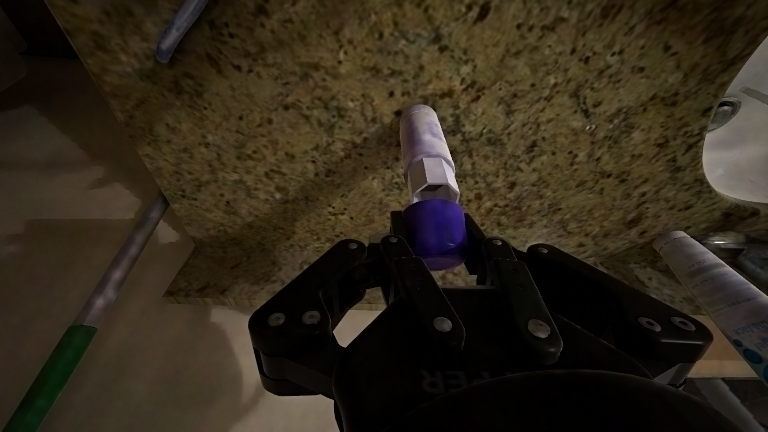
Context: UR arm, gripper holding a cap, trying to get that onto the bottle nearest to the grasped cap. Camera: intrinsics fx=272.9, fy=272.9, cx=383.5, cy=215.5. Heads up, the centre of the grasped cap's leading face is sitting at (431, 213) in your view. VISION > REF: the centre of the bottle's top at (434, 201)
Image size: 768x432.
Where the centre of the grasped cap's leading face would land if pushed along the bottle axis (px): (429, 202)
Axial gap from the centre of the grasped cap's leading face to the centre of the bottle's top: 9.4 mm
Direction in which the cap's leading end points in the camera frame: [0.00, -0.88, 0.47]
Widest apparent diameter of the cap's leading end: 62 px
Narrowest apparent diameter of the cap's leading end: 28 px
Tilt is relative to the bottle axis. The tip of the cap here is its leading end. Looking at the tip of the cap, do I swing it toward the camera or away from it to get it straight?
Away
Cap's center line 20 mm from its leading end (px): (434, 244)
